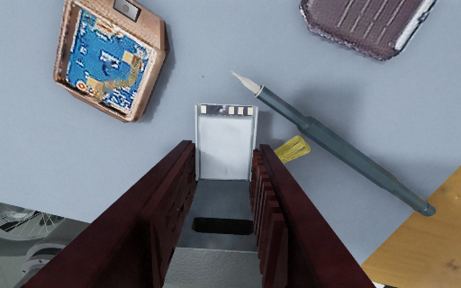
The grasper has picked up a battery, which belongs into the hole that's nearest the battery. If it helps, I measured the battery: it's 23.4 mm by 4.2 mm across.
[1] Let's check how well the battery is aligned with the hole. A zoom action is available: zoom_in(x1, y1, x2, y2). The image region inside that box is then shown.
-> zoom_in(130, 30, 340, 240)
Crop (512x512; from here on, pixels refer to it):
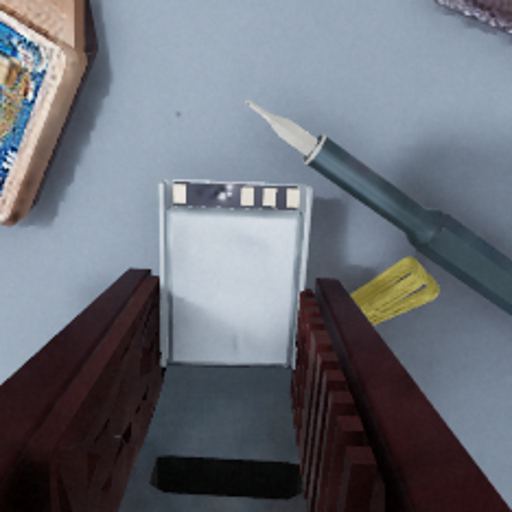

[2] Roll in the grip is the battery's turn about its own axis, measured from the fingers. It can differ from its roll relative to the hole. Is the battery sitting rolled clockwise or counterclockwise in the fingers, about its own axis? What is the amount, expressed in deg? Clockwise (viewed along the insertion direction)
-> Counterclockwise, 2°

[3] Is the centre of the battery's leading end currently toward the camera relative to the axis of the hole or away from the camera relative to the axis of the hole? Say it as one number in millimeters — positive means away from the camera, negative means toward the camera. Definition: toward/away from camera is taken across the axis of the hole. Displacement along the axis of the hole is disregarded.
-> 4.8

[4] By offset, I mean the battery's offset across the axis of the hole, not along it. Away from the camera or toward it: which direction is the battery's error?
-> Away from the camera.

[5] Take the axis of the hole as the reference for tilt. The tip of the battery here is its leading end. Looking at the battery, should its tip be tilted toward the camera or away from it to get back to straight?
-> away

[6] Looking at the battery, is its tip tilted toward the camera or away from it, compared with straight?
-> toward

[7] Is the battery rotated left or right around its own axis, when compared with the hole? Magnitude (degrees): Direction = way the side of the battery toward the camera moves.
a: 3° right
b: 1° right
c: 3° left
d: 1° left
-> a

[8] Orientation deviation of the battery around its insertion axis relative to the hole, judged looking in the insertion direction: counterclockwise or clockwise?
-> counterclockwise
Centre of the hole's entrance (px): [227, 476]
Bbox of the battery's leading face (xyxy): [159, 359, 298, 373]
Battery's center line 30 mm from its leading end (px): [236, 189]
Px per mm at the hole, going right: 5.5
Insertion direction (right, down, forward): [-0.04, 0.91, 0.42]
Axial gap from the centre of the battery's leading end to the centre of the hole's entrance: 21.0 mm
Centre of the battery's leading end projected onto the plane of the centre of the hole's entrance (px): [227, 456]
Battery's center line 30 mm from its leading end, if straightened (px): [235, 194]
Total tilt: 9°
